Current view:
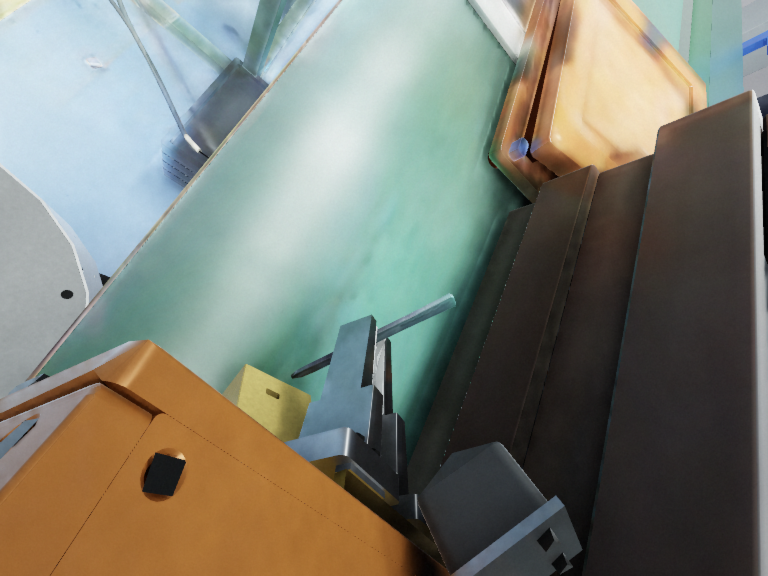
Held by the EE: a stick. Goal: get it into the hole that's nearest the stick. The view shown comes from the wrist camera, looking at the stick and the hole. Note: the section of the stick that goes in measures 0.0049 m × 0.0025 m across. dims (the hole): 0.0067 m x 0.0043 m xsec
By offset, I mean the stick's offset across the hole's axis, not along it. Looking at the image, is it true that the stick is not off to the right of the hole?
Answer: No

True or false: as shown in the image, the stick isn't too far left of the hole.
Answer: True

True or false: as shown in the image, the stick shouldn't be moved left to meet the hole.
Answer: False

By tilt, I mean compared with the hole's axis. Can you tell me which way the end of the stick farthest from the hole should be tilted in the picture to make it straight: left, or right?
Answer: Left

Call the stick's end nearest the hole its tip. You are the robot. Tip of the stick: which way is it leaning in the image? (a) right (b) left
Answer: b

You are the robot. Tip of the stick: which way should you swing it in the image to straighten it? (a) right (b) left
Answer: a

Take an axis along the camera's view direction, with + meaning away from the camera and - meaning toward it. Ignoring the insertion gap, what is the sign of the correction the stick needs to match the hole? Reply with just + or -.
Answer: -

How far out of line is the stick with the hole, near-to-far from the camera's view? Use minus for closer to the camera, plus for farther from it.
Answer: +6.8 mm

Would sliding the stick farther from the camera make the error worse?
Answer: Yes

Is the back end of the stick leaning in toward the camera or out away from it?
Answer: toward

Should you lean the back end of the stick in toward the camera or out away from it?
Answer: away

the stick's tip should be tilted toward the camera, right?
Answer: yes
